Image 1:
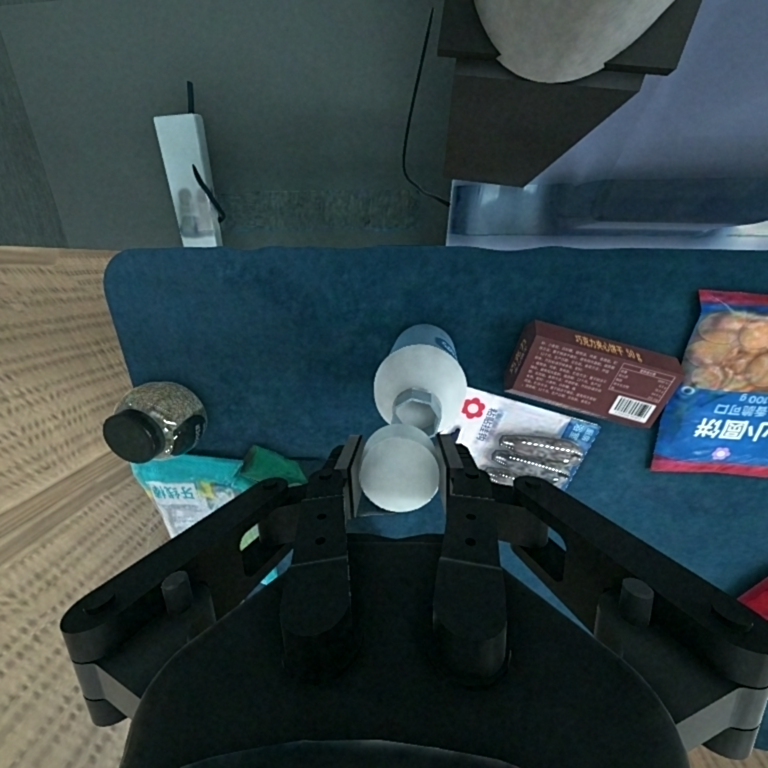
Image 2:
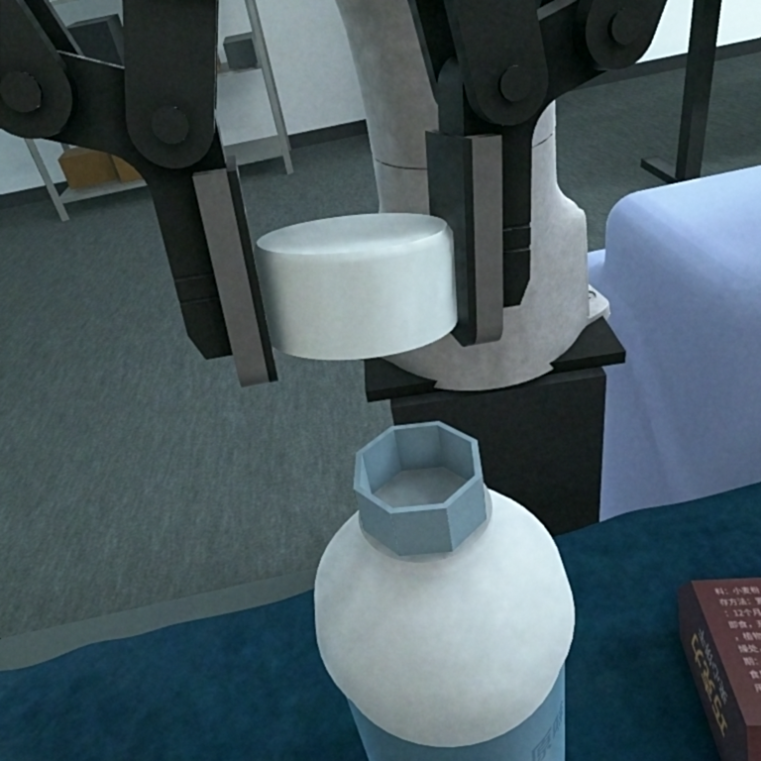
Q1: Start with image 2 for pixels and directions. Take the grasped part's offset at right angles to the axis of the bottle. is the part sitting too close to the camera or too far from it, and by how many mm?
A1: too close to the camera, 0.8 mm

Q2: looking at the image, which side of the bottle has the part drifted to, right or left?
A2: left

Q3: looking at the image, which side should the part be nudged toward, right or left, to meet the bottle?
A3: right

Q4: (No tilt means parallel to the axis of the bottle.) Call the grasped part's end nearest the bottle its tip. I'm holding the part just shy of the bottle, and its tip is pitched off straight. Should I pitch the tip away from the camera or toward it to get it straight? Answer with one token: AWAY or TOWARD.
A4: AWAY

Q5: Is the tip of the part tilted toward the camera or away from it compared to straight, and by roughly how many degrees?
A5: Toward the camera, 11.3°

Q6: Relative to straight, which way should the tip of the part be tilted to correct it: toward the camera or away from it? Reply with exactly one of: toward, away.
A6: away

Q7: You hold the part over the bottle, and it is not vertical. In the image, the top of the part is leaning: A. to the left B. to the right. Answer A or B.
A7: B
